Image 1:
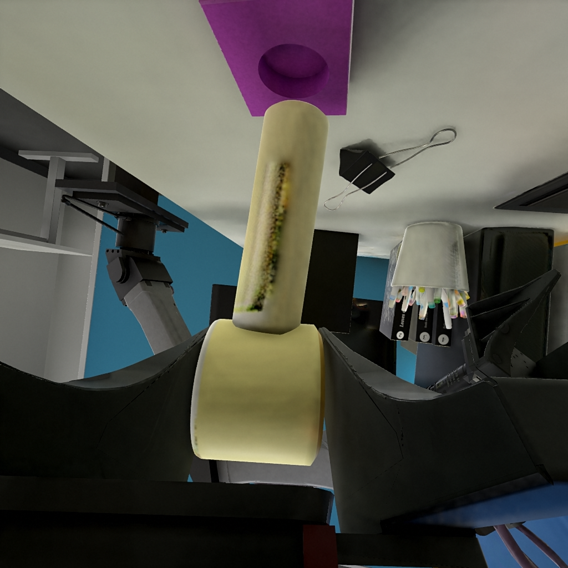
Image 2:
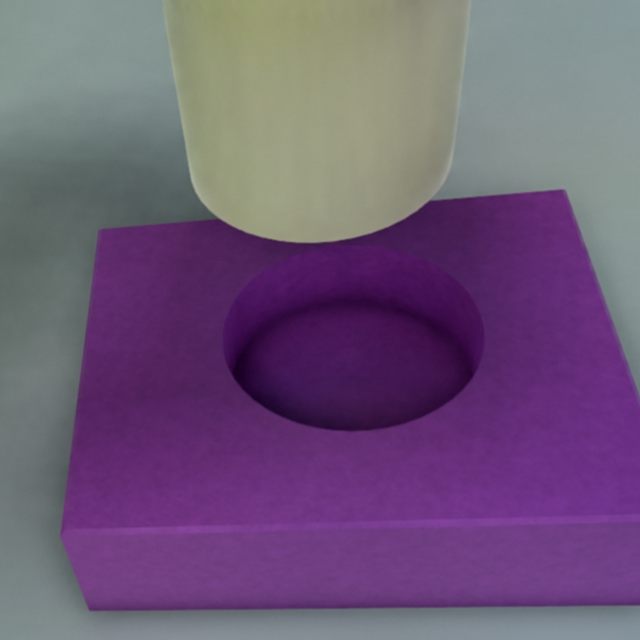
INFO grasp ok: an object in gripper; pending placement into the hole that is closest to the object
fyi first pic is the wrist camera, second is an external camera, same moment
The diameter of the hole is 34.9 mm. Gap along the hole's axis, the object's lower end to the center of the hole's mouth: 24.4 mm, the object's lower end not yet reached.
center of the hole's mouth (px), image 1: (293, 74)
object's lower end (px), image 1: (295, 118)
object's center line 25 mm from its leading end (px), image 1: (290, 169)
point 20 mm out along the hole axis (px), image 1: (289, 114)
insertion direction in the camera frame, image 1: [0.10, -0.99, 0.03]
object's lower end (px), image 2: (317, 172)
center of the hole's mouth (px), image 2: (349, 330)
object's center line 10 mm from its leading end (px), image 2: (316, 103)
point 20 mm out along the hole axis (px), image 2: (350, 219)
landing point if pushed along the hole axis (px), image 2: (319, 311)
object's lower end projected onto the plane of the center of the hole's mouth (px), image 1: (300, 68)
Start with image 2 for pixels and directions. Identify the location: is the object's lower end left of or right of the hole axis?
left
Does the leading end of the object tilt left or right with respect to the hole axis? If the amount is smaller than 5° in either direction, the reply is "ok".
ok
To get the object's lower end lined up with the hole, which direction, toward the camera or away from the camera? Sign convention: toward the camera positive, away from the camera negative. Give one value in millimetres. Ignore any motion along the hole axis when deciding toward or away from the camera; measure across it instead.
+3.8
